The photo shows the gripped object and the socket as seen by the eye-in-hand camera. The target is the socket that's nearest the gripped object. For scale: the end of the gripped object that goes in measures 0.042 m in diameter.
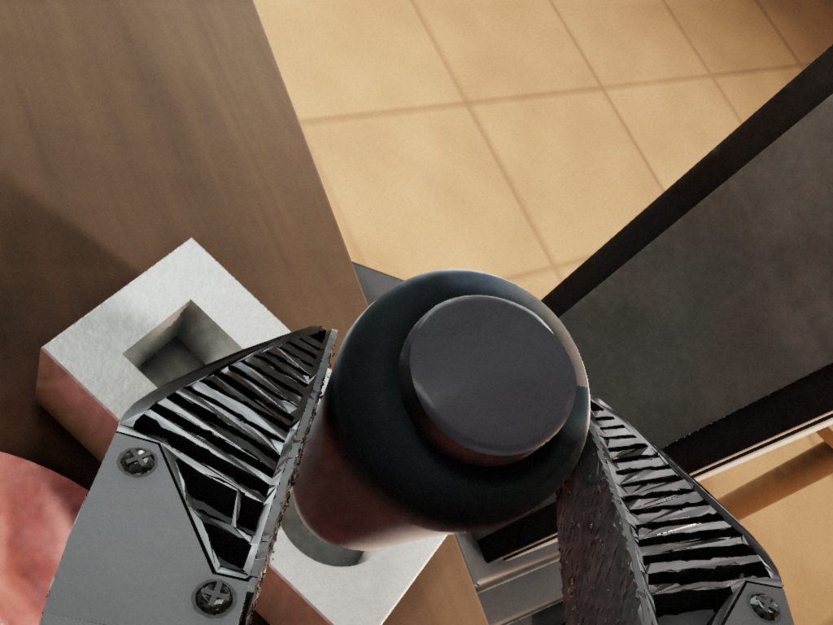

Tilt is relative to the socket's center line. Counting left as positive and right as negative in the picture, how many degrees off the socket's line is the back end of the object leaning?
9°

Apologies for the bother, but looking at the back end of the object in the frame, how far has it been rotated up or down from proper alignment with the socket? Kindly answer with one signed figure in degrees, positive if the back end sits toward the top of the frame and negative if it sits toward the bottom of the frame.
-8°

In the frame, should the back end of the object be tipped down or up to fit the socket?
up

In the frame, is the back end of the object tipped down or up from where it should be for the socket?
down
